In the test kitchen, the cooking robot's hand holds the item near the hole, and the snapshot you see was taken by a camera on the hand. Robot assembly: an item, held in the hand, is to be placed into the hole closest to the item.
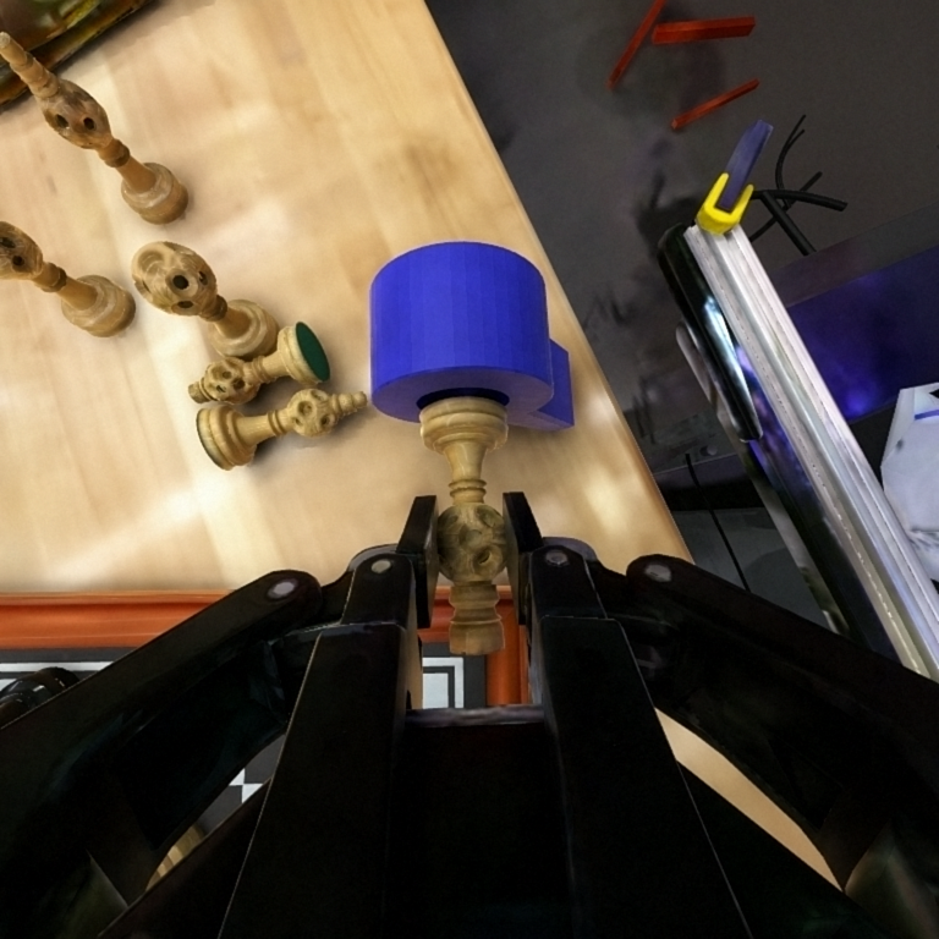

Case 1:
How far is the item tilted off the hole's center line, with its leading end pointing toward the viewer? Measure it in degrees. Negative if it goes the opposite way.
-9

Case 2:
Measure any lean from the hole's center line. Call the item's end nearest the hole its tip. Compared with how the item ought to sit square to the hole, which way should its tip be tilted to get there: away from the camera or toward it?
Toward it

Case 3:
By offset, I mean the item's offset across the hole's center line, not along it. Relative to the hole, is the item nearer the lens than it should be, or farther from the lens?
Farther

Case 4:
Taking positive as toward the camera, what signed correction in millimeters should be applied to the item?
+4.2 mm

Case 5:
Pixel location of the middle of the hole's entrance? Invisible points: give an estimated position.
x=463, y=403

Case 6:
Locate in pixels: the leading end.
x=463, y=417

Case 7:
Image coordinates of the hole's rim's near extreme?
x=462, y=387

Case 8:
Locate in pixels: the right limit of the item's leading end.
x=507, y=415

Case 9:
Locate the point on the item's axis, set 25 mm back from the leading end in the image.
x=467, y=485

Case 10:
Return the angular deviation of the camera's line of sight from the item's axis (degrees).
66

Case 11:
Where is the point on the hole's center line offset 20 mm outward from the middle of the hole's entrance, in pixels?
x=465, y=460

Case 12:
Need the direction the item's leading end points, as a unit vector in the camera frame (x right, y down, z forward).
[-0.05, -0.96, 0.28]

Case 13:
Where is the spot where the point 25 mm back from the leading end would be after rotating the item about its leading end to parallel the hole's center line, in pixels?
x=467, y=487

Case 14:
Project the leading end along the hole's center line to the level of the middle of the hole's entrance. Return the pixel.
x=463, y=407
